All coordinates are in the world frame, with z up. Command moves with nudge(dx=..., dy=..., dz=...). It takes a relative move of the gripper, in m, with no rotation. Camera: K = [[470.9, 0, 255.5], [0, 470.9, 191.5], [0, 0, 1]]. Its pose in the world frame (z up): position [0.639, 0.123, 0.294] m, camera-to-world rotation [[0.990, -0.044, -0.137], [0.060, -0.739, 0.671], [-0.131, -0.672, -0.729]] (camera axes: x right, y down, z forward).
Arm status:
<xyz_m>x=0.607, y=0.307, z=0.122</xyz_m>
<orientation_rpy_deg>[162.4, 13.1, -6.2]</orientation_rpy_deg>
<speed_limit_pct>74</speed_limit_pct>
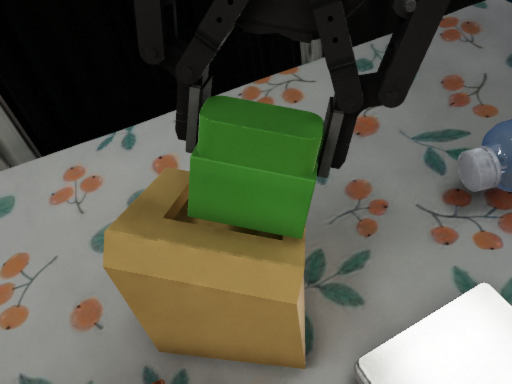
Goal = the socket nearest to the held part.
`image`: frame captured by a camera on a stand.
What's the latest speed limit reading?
74%
